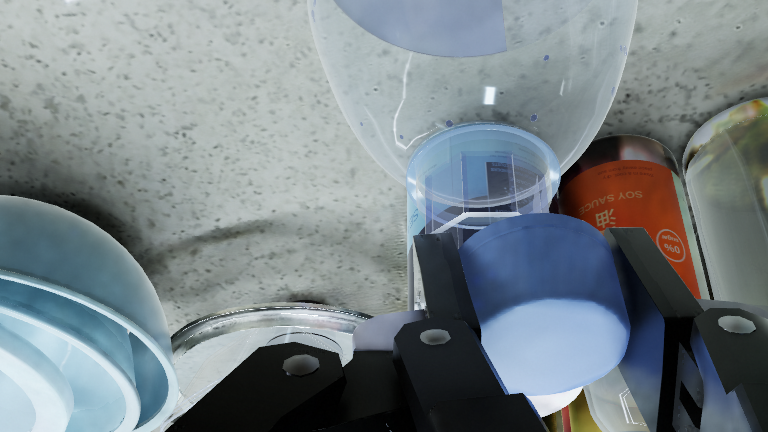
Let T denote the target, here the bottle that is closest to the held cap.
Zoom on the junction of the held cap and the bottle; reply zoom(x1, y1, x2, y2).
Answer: zoom(400, 100, 730, 430)
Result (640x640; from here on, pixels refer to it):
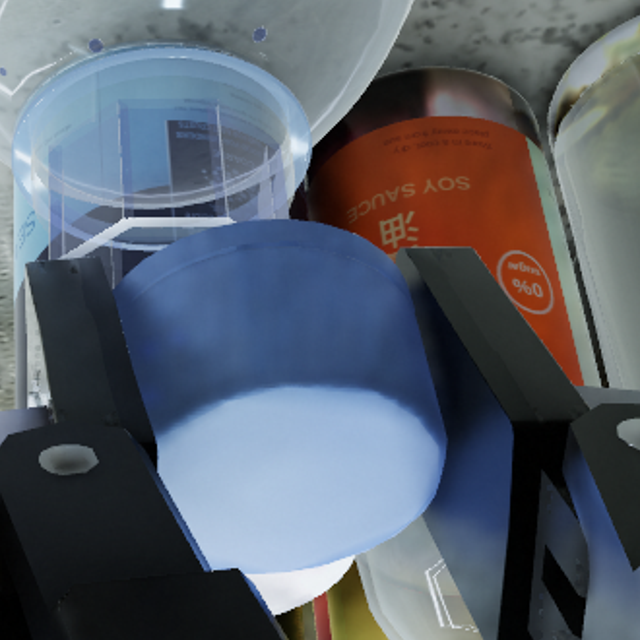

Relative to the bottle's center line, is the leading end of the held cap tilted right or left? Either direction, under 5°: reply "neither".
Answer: neither

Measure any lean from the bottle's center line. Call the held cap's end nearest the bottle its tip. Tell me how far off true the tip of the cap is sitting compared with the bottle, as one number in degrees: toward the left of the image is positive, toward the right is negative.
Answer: 4°

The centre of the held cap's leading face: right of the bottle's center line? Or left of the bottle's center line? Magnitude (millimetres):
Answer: 8 mm right

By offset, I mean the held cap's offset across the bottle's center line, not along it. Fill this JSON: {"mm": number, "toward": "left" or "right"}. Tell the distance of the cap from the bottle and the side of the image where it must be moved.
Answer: {"mm": 8, "toward": "left"}

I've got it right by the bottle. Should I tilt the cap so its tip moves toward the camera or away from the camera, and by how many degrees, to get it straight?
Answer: Tip toward the camera, 5°

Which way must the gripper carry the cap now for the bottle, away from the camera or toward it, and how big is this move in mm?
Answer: Toward the camera, 2 mm.

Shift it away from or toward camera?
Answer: Toward

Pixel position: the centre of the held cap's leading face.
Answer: (252, 328)

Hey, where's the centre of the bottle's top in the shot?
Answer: (169, 292)

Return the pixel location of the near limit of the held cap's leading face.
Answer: (244, 219)

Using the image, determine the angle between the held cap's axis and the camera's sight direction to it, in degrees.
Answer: 50

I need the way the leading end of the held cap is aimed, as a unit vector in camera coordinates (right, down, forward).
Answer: [-0.03, -0.71, 0.70]

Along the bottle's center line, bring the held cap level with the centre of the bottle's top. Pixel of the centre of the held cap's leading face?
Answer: (249, 297)
